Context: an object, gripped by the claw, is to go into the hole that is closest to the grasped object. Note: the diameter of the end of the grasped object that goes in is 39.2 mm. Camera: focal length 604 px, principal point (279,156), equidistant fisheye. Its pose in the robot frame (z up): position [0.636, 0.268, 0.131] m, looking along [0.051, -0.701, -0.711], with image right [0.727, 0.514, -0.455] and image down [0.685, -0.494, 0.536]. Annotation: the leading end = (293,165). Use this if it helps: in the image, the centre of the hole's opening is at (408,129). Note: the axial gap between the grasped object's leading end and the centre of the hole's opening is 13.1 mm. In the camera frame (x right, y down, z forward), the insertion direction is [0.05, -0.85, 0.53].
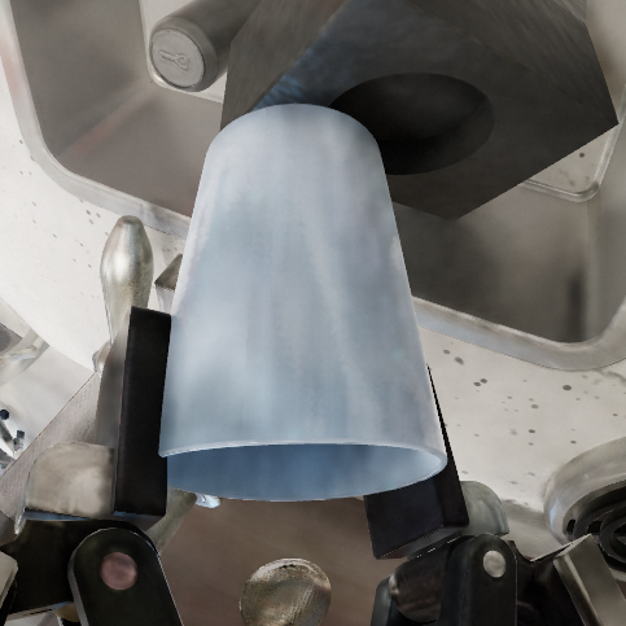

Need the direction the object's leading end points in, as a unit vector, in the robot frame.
[-0.48, -0.11, -0.87]

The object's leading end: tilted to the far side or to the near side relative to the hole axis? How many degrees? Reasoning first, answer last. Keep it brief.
If it were straight, the object would be seen about 59° from end-on
It's seen about 49° from end-on
Its back end leans 59 - 49 = 10° to the near side, so its leading end points to the far side
Final answer: 10 degrees to the far side

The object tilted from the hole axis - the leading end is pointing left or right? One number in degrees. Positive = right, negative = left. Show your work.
Leading end at (293,165)
50 mm back along its center line: (301,390)
If it were straight, that would be at (282,402)
The difference has a component of 23.3 px right
At about 5.75 px/mm, that's 23.3 / 5.75 = 4.1 mm
Its back end leans asin(4.1 / 50) = 5° that way, so its leading end points left
Final answer: -5

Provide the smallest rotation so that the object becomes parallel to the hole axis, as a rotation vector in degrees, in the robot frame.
[9, 2, -5]

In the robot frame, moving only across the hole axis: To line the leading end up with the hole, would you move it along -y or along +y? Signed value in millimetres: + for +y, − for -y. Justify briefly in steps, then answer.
Move right ≈ 25.9 mm, along [0.70, 0.61, -0.38]
Move to the far side ≈ 6.5 mm, along [0.49, -0.79, -0.36]
y: 25.9 × 0.61 + 6.5 × -0.79 = 10.7 mm
Final answer: 10.7

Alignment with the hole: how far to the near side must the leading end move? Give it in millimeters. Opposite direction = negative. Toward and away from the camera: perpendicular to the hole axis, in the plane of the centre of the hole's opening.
-6.5
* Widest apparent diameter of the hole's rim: 175 px
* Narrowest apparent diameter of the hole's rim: 101 px
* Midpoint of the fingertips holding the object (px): (274,345)
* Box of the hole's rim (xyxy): [320, 72, 495, 174]
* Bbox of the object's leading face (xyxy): [205, 100, 380, 217]
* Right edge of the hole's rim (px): (494,128)
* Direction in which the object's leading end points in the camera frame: [-0.01, -0.74, 0.67]
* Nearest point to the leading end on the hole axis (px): (412,178)
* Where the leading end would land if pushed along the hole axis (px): (295,116)
